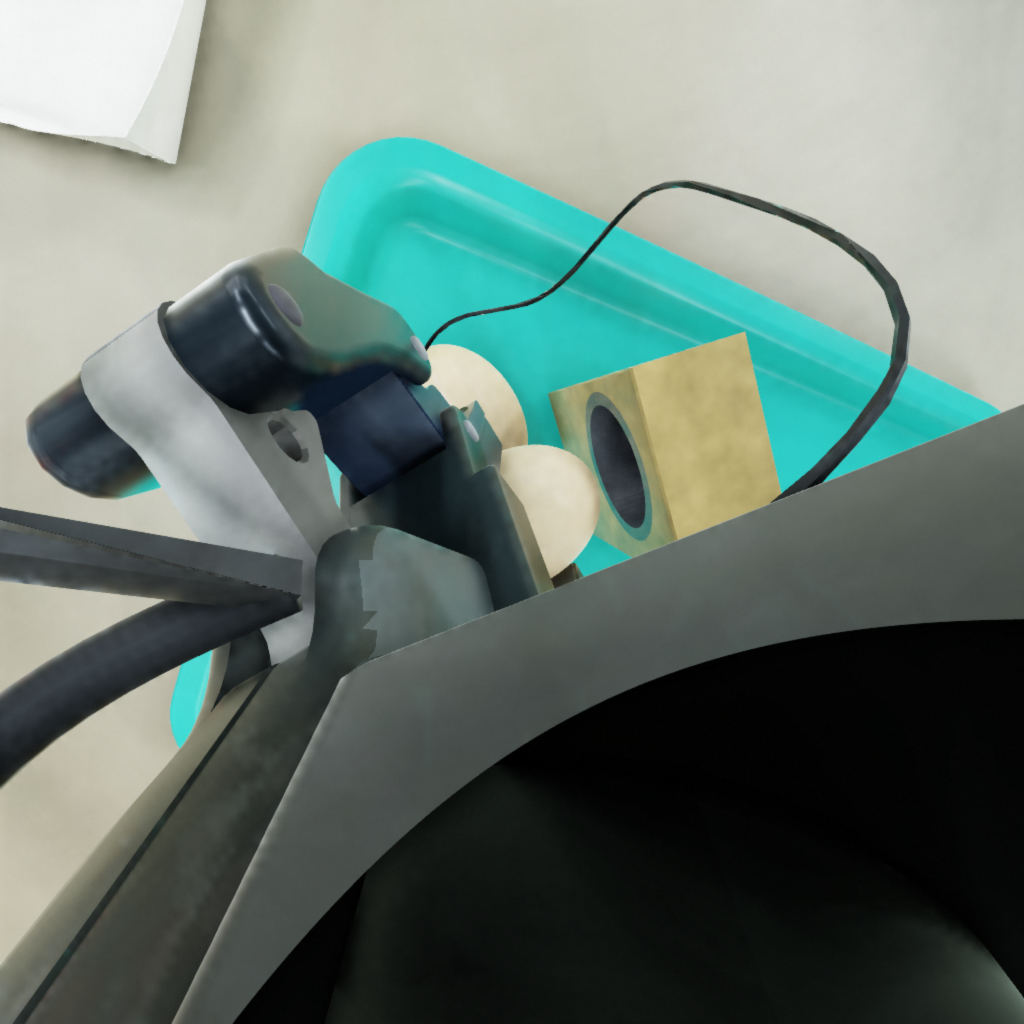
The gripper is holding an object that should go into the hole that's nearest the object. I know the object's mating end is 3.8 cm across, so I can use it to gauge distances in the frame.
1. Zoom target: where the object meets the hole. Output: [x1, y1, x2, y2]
[470, 350, 740, 620]
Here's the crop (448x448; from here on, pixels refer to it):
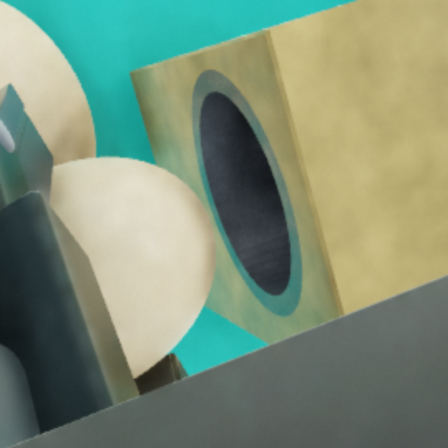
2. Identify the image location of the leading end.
[201, 205]
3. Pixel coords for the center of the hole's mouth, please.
[242, 195]
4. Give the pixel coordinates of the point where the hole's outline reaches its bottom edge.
[275, 295]
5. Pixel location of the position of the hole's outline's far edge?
[214, 204]
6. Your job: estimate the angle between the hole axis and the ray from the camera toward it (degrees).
73
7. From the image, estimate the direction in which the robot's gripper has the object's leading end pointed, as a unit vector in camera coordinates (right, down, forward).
[0.86, -0.51, 0.05]
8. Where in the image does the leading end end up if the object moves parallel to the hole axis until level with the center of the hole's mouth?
[254, 188]
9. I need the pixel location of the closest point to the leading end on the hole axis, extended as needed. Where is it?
[191, 212]
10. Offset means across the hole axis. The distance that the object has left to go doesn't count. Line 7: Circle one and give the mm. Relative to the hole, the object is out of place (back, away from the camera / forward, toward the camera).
Forward, toward the camera, 9 mm
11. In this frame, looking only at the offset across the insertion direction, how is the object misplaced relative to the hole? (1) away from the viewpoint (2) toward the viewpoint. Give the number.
2
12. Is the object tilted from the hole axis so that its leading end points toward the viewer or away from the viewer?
Toward
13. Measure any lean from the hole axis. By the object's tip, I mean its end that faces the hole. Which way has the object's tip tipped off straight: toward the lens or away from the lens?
Toward the lens, by 3°.
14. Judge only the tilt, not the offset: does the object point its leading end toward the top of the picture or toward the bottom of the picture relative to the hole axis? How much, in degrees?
12° up
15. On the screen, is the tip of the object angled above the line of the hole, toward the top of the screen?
Yes
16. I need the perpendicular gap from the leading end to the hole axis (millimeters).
9
